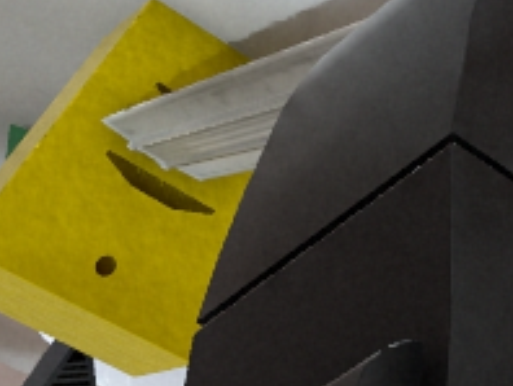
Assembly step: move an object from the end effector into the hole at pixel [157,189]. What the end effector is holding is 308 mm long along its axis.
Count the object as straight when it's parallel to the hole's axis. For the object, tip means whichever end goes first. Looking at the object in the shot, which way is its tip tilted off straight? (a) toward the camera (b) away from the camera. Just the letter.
b
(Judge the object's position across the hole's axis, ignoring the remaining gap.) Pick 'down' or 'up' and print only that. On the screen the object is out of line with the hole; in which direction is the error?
up
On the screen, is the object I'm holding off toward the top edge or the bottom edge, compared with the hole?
top
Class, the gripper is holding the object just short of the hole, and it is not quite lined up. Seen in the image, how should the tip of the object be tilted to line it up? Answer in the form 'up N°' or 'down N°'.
down 5°
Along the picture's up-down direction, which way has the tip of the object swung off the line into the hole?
Upward
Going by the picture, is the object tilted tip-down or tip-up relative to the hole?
tip-up
